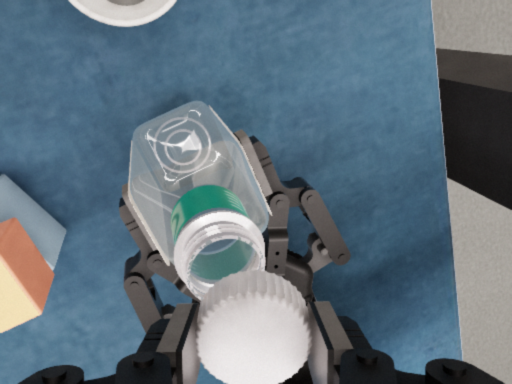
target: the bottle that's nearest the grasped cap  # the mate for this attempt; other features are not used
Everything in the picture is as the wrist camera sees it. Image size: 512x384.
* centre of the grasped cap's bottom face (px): (253, 317)
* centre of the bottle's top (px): (226, 271)
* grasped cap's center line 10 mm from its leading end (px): (253, 336)
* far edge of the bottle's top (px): (238, 303)
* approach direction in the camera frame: [-0.24, -0.34, 0.91]
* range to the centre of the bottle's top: 17.8 cm
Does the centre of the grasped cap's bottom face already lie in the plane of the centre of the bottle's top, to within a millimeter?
no
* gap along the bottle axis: 25.5 mm
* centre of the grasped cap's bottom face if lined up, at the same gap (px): (240, 310)
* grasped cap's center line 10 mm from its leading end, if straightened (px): (260, 336)
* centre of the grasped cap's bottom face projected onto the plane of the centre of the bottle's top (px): (237, 278)
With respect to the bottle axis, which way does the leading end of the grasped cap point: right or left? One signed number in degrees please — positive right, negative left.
12
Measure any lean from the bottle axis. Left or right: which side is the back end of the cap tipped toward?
Left
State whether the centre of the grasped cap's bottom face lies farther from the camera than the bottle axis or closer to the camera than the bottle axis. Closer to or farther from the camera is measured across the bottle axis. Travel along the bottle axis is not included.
farther
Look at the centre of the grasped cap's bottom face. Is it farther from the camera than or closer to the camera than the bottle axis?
farther
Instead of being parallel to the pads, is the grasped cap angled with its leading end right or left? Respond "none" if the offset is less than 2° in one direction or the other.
none
